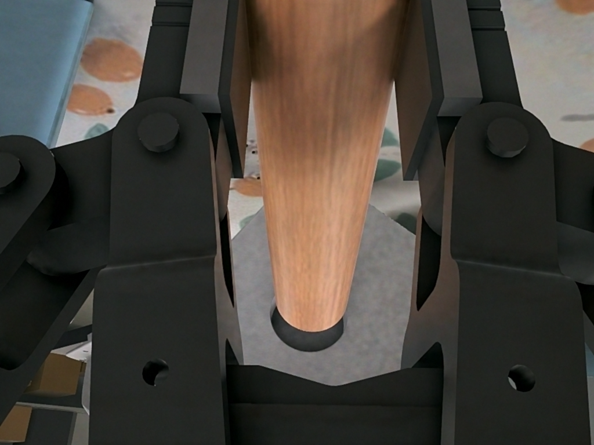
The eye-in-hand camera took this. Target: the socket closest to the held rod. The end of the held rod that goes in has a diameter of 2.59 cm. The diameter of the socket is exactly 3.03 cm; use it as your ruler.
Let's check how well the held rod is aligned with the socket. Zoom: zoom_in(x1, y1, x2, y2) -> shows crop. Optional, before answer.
zoom_in(200, 120, 490, 410)
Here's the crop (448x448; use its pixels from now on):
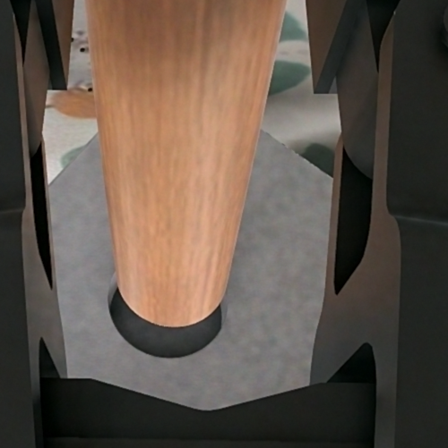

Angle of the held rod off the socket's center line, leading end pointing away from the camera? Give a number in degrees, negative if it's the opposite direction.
-6.8

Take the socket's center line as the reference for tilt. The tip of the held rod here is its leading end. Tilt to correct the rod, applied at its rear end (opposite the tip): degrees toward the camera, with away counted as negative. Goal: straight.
6.8°

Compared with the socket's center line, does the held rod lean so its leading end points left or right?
Right

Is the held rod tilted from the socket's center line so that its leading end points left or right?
Right

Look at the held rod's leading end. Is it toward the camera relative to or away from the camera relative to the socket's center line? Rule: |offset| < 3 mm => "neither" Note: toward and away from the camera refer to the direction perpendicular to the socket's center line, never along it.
neither

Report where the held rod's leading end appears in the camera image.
(171, 274)

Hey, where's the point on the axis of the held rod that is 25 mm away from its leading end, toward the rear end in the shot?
(174, 224)

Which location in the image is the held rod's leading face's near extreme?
(163, 327)

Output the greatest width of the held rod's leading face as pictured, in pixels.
111 px

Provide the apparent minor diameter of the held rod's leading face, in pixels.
102 px

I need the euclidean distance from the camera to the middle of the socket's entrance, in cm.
22.0 cm

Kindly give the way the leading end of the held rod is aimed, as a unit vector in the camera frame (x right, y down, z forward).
[0.00, 0.53, 0.85]

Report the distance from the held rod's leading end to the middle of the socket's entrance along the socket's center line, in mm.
21.1 mm

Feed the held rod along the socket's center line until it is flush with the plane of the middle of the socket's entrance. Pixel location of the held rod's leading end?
(168, 299)
